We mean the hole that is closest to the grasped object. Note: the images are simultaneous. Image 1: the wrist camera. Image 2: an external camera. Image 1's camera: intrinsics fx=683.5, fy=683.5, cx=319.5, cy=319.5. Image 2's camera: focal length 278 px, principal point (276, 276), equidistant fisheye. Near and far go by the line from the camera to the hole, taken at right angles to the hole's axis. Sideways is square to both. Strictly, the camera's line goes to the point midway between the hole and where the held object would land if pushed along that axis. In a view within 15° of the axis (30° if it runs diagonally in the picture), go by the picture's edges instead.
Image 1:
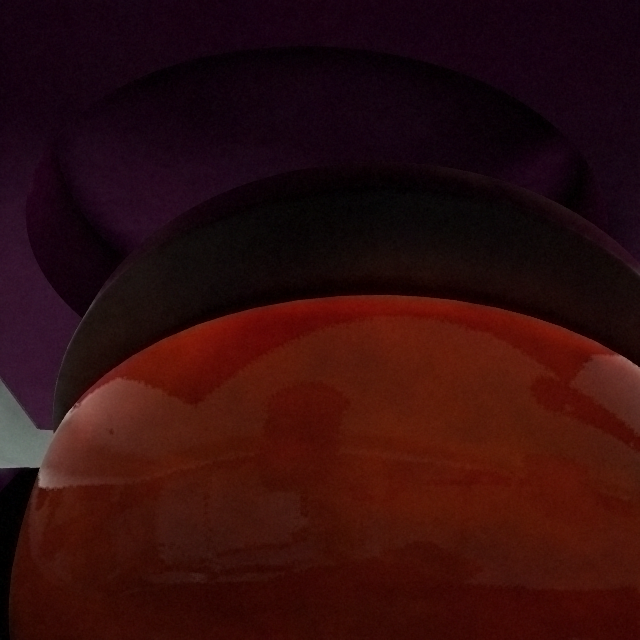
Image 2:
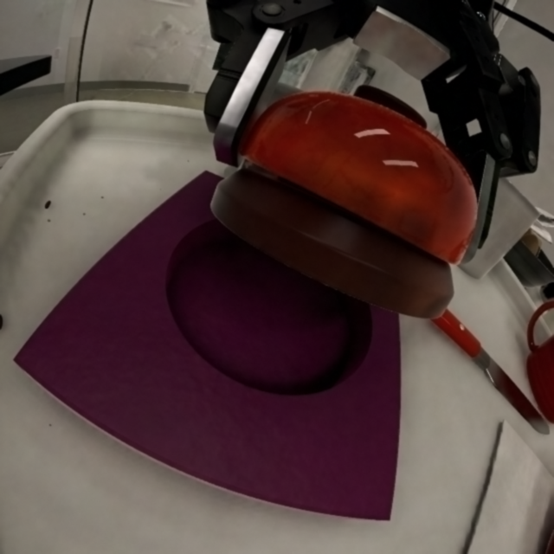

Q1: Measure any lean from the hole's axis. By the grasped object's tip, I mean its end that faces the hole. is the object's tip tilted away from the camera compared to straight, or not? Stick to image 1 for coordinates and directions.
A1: yes
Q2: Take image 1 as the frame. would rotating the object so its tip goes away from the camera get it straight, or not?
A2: no
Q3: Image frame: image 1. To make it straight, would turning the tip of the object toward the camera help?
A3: Yes
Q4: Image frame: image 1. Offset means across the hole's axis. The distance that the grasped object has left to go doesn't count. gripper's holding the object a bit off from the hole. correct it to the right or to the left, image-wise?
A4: to the left
